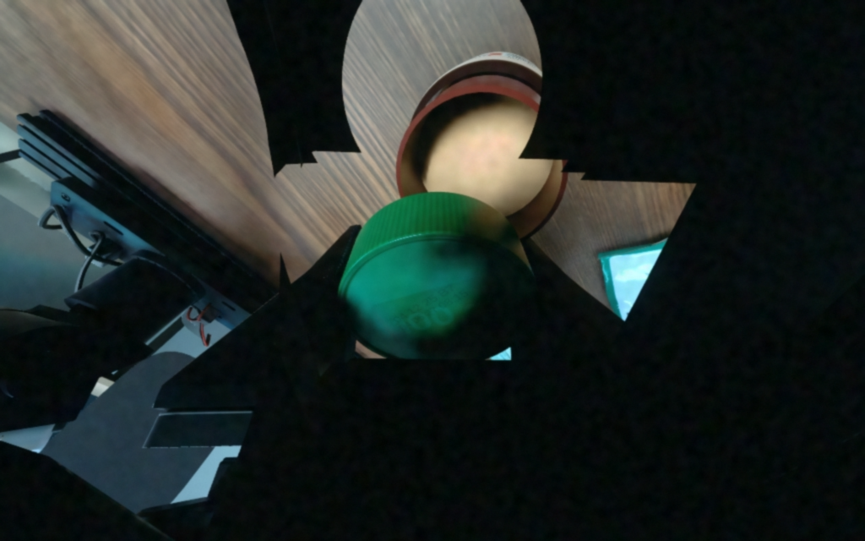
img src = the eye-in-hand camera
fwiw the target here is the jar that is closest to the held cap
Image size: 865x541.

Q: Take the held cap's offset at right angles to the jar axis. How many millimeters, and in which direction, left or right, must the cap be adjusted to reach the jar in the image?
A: 5 mm, right
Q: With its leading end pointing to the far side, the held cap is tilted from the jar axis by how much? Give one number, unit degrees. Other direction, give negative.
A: 4
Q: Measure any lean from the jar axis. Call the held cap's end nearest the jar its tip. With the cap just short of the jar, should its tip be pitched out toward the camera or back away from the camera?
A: Out toward the camera
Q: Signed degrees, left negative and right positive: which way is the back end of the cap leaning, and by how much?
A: +12°
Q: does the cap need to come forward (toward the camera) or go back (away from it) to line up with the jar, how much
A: forward, 33 mm
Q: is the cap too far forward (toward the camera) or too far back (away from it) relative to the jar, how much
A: too far back, 33 mm
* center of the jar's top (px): (475, 186)
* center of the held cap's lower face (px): (437, 270)
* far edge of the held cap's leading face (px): (424, 322)
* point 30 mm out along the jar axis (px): (463, 233)
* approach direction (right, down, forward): [0.22, -0.66, 0.72]
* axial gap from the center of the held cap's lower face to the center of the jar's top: 13 mm
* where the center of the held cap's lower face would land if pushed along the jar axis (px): (443, 251)
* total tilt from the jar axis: 13°
